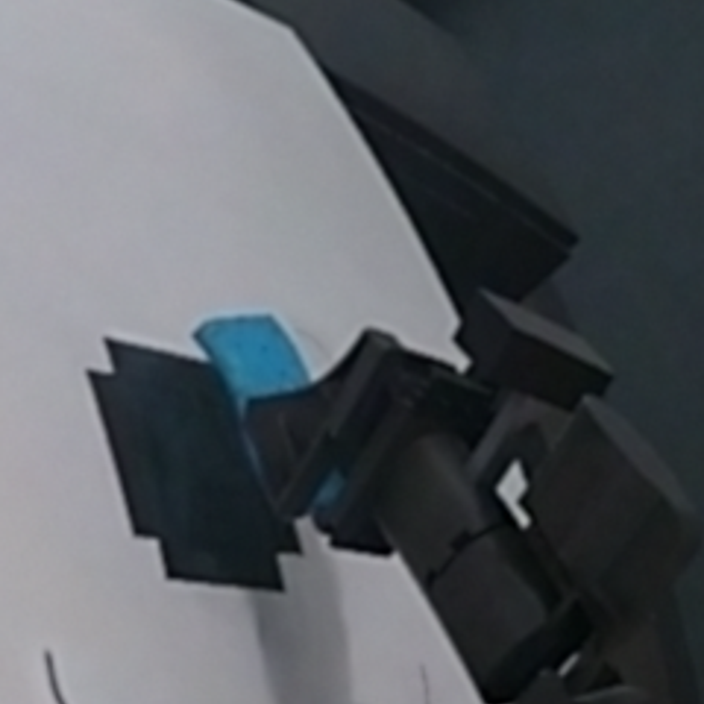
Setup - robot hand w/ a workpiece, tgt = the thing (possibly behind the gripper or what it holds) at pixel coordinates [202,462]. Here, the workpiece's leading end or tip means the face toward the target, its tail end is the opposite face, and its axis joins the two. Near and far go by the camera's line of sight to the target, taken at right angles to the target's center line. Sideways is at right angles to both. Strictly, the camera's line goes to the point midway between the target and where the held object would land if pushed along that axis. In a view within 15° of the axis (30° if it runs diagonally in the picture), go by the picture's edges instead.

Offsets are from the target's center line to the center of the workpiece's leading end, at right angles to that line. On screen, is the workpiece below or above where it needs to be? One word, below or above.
below
